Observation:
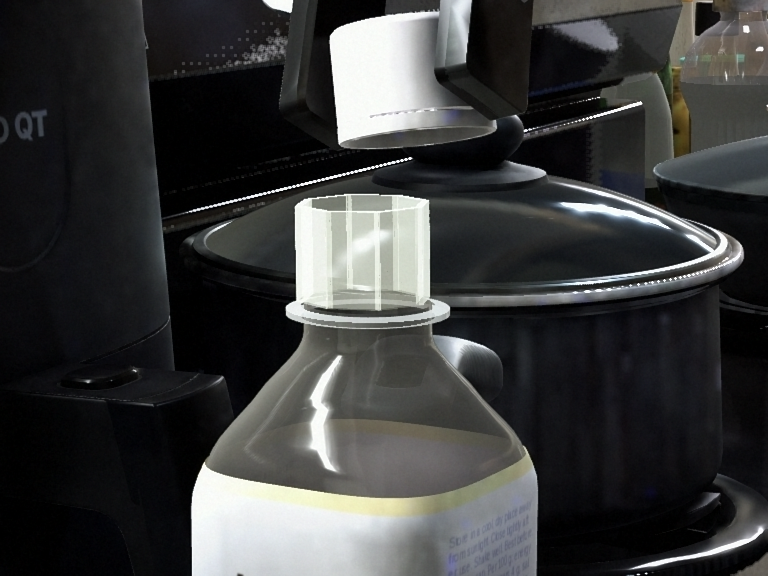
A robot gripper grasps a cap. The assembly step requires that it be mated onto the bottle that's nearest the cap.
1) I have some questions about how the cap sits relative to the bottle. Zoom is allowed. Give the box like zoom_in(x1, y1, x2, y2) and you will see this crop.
zoom_in(260, 0, 640, 380)
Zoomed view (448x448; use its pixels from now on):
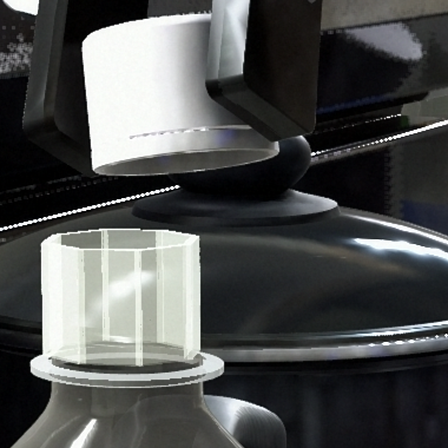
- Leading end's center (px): (186, 164)
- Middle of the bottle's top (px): (120, 238)
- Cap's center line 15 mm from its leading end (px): (176, 74)
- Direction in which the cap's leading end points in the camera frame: [0.11, 0.99, -0.03]
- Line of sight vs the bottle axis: 83 degrees
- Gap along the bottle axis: 11.2 mm
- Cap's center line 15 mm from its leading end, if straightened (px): (185, 73)
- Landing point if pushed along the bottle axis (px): (187, 231)

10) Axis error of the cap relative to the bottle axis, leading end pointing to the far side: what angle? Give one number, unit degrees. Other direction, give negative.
-11

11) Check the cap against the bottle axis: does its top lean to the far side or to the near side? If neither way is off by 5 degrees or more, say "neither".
Far side

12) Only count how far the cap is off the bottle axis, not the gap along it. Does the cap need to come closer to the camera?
Yes.

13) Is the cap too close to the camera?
No.

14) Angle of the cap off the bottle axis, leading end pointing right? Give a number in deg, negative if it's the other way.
5
